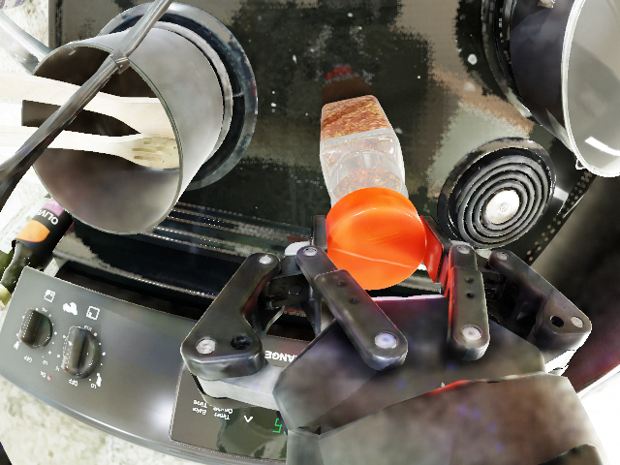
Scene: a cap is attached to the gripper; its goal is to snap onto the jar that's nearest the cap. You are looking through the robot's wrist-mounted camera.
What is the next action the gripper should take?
Tilt the cap's rear end 3° to the left and 5° away from the viewer, pivoting on its leading end. Move the cap 2.0 mm to the right. Then push it straight on.
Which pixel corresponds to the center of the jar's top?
(370, 202)
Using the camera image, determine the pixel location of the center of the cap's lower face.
(371, 229)
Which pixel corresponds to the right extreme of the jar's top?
(408, 195)
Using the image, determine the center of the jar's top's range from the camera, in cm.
19.3 cm
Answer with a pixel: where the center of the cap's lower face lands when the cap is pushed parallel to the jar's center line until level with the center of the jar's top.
(367, 203)
